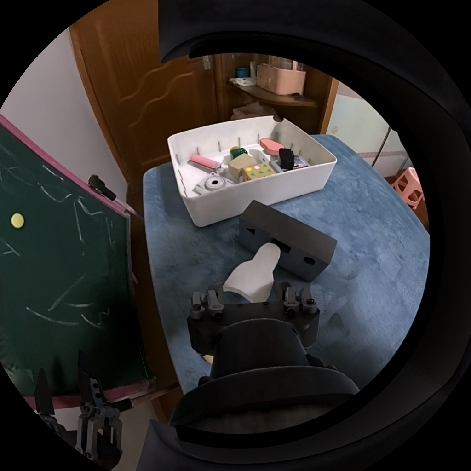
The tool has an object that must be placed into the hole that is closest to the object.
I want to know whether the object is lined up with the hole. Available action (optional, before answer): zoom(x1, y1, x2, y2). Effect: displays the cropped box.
zoom(200, 220, 320, 340)
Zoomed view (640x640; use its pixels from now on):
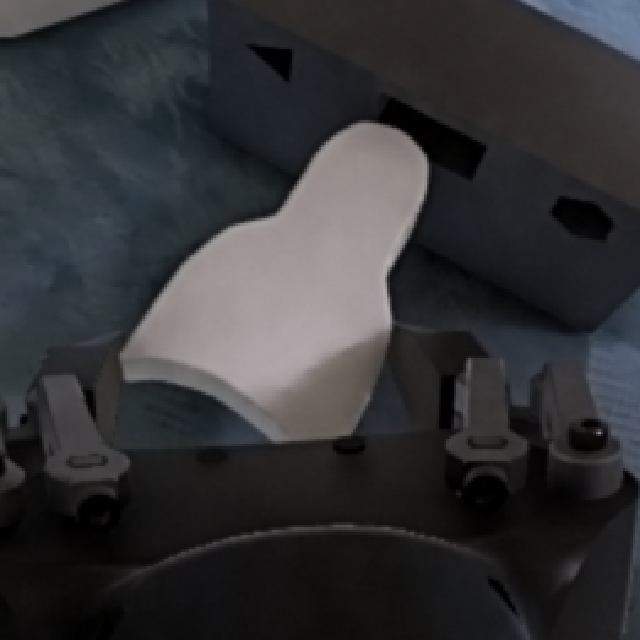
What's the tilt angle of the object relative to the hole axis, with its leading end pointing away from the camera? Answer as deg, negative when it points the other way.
+1
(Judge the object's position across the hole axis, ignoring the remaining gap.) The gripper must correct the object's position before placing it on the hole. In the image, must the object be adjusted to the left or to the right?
To the right
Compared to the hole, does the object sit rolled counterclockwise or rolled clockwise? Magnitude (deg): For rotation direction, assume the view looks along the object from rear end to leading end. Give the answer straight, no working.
1° counterclockwise
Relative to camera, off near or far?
Far
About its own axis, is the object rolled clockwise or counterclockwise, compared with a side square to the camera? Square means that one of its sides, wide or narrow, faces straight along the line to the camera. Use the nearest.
Counterclockwise
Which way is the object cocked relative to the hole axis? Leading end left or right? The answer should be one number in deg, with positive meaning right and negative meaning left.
+1
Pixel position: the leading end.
(394, 145)
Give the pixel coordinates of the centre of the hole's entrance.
(427, 137)
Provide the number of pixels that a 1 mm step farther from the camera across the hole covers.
2.0
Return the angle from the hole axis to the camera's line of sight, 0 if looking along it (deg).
59
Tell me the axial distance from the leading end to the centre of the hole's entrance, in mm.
5.8
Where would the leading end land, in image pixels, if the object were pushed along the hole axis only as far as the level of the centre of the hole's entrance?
(404, 129)
